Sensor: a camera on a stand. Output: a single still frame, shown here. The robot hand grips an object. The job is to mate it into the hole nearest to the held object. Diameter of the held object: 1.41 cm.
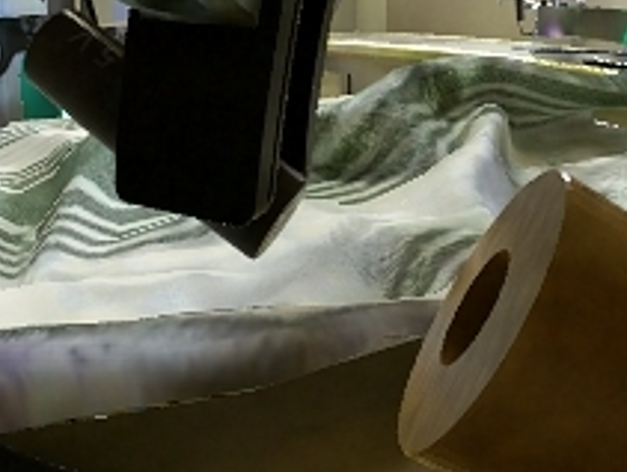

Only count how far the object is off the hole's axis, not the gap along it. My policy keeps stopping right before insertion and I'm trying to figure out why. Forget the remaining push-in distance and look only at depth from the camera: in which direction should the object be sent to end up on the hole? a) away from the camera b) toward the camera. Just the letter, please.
b

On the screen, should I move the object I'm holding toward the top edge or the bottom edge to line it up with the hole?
top

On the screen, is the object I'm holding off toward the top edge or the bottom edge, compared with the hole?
bottom

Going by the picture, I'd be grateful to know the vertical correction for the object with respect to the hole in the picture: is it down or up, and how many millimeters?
Up, 3 mm

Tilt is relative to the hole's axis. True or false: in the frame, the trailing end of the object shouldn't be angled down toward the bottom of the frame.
False
